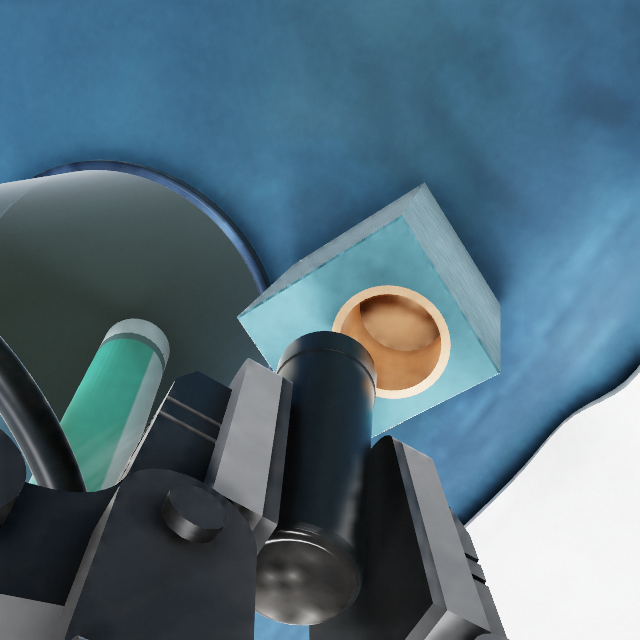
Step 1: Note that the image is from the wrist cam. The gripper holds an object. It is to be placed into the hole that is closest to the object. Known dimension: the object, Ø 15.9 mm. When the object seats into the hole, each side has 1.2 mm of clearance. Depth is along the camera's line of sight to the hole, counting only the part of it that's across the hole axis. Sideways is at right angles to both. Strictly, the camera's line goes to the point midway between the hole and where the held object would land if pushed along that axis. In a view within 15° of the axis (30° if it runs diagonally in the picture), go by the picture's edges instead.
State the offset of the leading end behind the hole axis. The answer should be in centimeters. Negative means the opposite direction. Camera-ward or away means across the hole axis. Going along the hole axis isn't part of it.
0.33
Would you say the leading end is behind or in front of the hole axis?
Behind
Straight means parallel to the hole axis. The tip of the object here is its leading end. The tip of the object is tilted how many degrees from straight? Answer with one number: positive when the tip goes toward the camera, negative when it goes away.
+5°
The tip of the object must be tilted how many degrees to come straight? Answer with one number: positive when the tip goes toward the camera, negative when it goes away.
-5°
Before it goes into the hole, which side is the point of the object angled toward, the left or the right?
It's angled toward the left.
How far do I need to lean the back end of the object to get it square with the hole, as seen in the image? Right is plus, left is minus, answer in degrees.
-10°
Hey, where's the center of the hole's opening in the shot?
[389, 343]
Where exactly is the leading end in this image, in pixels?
[327, 374]
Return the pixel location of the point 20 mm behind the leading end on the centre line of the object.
[315, 448]
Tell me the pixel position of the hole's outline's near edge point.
[411, 299]
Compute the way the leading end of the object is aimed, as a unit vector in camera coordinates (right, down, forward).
[0.09, -0.45, 0.89]
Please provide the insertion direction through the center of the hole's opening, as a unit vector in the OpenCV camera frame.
[0.22, -0.30, 0.93]
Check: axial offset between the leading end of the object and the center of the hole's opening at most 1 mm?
No
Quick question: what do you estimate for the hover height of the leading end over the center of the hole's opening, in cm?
1.61
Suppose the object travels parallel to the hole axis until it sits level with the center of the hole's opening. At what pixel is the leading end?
[345, 341]
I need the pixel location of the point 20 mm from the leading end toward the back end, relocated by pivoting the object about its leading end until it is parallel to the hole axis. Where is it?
[295, 428]
